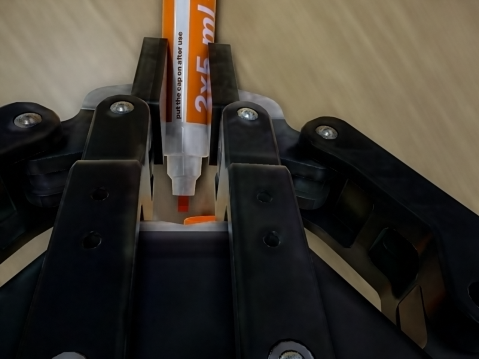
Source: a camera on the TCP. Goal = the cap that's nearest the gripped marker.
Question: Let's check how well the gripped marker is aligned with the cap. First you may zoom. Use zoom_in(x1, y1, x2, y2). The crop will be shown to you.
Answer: zoom_in(120, 120, 250, 250)
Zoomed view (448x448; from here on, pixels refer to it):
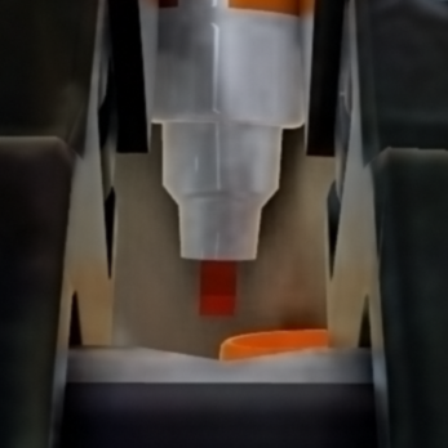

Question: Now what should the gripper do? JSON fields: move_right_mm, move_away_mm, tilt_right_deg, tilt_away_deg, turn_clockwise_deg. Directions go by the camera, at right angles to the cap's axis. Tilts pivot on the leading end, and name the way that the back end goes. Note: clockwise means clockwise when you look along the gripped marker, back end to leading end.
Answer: {"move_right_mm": 7.9, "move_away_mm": -1.5, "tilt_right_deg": -3, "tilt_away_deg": 0, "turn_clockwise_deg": 0}
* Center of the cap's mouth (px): [297, 339]
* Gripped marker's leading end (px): [216, 317]
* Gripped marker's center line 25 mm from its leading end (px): [224, 64]
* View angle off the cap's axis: 83°
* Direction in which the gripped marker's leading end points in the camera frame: [-0.04, 1.00, 0.02]
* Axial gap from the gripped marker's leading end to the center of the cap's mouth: 2.3 mm
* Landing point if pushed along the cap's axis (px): [217, 340]
